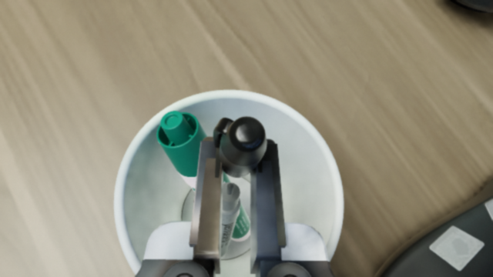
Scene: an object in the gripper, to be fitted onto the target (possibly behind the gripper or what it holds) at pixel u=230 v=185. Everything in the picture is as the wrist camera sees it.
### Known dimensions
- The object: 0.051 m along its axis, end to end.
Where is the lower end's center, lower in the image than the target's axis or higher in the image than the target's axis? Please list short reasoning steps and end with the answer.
Lower end at x=237, y=160, target at x=230, y=185
Gap along the axis ≈ 19.9 mm
Pushed straight on, it lands at x=234, y=171
Its miss has a component of 14.5 px up in the image
Scale that way ≈ 2.47 px/mm
Offset = 14.5 / 2.47 = 5.9 mm
Answer: higher

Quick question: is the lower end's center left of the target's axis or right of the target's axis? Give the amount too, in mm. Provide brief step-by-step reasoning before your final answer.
Lower end at x=237, y=160, target at x=230, y=185
Gap along the axis ≈ 19.9 mm
Pushed straight on, it lands at x=234, y=171
Its miss has a component of 3.5 px right
Scale that way ≈ 2.5 px/mm
Offset = 3.5 / 2.5 = 1.4 mm
Answer: right, 1.4 mm

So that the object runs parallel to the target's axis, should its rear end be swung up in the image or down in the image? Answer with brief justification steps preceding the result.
Lower end at x=237, y=160
50 mm back along its center line: x=246, y=132
If it were straight, that would be at x=254, y=102
The difference has a component of 29.9 px down in the image
At about 4.74 px/mm, that's 29.9 / 4.74 = 6.3 mm
Its rear end leans asin(6.3 / 50) = 7° that way, so its lower end points up in the image
Answer: up

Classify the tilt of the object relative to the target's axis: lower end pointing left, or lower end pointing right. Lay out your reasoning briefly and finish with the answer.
Lower end at x=237, y=160
50 mm back along its center line: x=246, y=132
If it were straight, that would be at x=254, y=102
The difference has a component of 7.7 px left
At about 5.05 px/mm, that's 7.7 / 5.05 = 1.5 mm
Its rear end leans asin(1.5 / 50) = 2° that way, so its lower end points right
Answer: right
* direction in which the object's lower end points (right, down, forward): [-0.06, 0.17, 0.98]
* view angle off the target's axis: 9°
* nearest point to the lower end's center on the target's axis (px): x=233, y=176
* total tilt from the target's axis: 7°
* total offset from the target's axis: 6.0 mm
